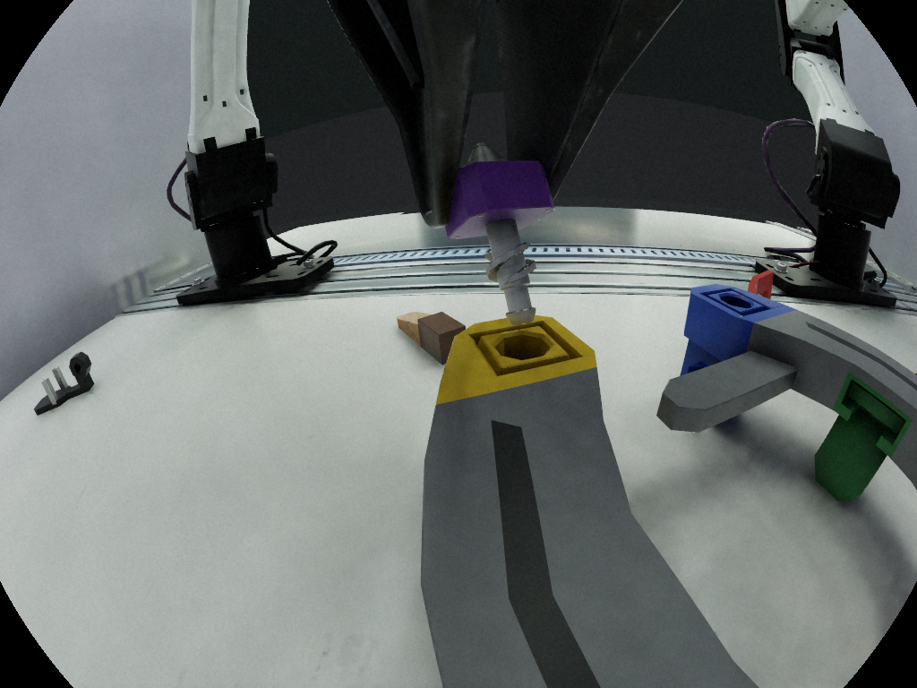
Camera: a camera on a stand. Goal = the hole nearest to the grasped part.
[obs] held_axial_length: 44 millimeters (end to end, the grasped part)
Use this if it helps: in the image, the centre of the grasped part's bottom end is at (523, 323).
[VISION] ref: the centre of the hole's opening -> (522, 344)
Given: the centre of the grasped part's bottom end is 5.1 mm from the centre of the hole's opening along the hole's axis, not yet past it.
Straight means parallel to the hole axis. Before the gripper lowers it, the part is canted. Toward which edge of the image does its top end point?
Left

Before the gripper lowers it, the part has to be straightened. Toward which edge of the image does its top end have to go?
Right

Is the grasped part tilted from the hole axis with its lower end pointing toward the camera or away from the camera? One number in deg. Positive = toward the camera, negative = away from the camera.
22

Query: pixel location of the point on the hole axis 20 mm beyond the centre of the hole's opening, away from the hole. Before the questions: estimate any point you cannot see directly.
(521, 258)

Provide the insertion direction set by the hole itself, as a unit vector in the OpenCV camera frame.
[0.08, 0.88, 0.46]

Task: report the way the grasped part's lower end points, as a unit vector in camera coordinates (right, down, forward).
[0.22, 0.97, 0.07]

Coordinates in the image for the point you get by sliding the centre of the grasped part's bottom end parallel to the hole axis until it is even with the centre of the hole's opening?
(523, 343)

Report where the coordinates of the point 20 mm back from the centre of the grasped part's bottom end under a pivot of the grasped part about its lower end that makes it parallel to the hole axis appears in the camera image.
(521, 234)
